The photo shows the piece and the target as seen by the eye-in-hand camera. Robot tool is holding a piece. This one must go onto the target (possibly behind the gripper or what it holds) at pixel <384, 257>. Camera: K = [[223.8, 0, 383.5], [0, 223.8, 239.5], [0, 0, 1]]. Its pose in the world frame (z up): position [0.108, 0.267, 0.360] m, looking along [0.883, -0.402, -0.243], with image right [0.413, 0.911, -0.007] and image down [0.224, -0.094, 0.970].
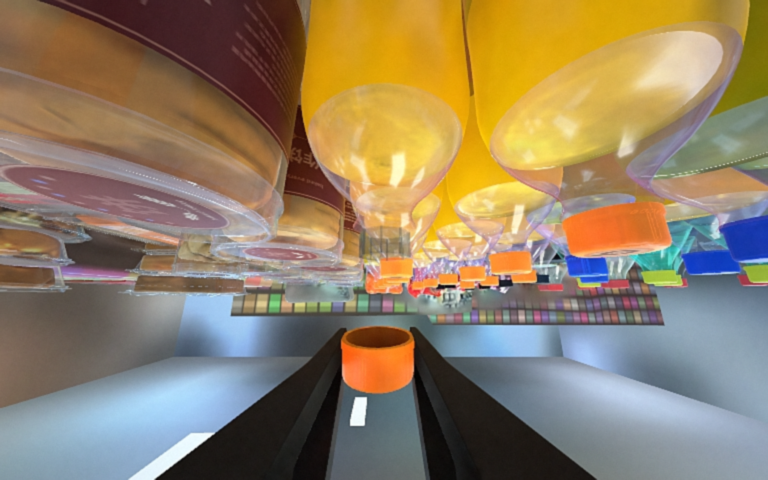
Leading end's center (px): (377, 336)
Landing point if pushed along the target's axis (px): (378, 254)
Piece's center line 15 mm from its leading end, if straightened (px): (377, 374)
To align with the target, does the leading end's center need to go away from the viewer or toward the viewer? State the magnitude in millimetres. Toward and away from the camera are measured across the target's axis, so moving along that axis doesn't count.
Can't tell exactly from this view: somewhere between 3.0 mm toward and 10.0 mm away. A closer look or another angle would help.
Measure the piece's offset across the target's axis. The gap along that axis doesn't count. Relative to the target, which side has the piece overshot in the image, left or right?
Left
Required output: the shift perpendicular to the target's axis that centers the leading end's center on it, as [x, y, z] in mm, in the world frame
[7.7, -0.7, 0.0]
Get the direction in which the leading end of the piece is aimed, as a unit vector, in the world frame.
[-0.13, 0.05, -0.99]
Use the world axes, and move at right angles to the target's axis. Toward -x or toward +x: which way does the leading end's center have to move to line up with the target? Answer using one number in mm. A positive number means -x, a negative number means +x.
-7.7
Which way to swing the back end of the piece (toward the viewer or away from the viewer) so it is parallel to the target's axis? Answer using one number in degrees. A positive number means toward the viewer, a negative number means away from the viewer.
8
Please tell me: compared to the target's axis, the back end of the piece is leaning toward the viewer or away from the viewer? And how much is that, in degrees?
Away, 8 degrees
